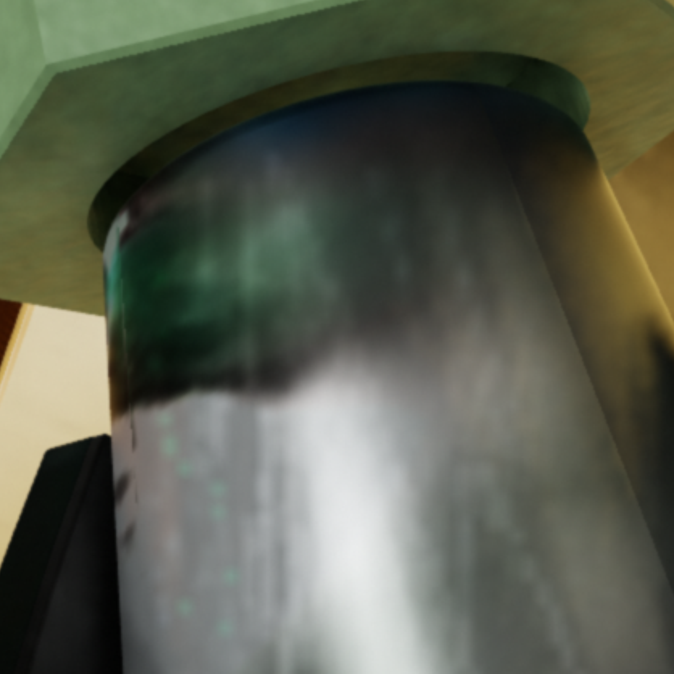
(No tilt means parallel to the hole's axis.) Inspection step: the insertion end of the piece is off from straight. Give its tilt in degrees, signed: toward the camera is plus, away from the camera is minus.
-5°
